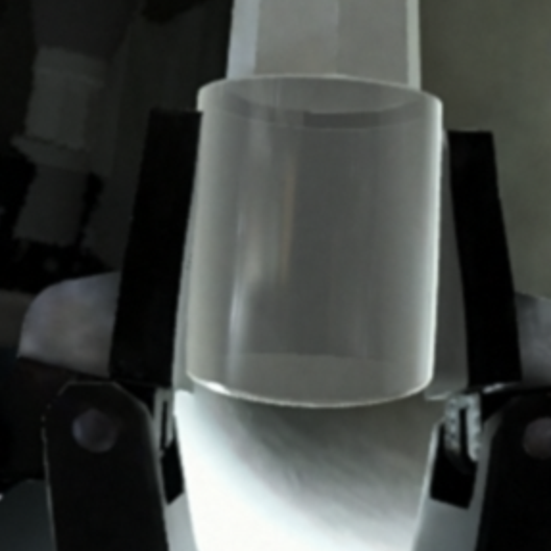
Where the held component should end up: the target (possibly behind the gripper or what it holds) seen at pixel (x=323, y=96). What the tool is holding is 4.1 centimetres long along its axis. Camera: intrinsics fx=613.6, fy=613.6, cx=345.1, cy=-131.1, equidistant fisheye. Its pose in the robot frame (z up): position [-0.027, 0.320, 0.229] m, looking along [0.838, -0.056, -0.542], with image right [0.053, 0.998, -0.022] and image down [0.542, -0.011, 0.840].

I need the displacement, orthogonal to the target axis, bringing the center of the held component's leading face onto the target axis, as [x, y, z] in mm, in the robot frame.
[2.9, 0.3, 0.0]
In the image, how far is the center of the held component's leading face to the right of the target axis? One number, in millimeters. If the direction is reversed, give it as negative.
-1
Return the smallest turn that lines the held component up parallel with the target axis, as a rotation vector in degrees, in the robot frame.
[0, 2, 0]
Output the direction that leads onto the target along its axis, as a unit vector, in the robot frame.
[0.00, 0.00, -1.00]
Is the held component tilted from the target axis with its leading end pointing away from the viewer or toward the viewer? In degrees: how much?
2 deg away
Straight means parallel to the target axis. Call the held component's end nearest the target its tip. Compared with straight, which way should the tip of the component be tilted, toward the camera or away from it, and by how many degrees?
Toward the camera, 2°
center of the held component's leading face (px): (319, 107)
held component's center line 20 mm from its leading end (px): (313, 240)
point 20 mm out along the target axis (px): (319, 224)
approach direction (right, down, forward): [0.02, -0.84, 0.54]
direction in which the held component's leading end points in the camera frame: [0.03, -0.82, 0.58]
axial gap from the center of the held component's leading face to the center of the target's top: 2 mm
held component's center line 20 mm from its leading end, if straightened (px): (315, 240)
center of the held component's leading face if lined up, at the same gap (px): (323, 111)
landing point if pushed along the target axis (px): (320, 92)
